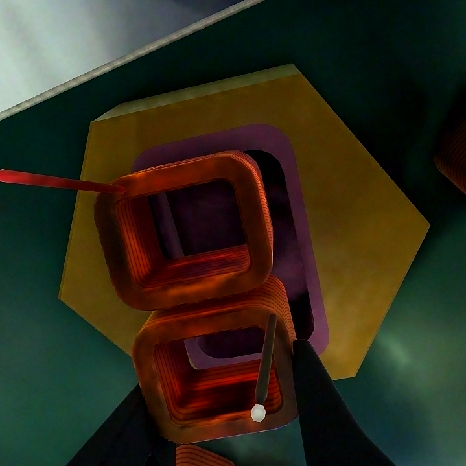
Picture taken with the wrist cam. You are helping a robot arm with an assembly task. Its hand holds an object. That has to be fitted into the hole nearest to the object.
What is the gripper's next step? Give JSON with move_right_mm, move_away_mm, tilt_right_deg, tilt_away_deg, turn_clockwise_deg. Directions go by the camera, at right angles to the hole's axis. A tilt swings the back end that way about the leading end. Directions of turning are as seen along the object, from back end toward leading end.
{"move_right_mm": 4.8, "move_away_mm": 1.0, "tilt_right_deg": 4, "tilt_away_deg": 11, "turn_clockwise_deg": 0}
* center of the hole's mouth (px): (236, 264)
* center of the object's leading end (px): (215, 273)
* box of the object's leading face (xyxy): [123, 144, 302, 388]
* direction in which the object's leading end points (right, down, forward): [0.07, -0.18, 0.98]
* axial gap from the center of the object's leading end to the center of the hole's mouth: 7 mm
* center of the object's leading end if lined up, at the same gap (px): (235, 279)
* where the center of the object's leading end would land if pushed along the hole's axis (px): (217, 258)
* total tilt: 12°
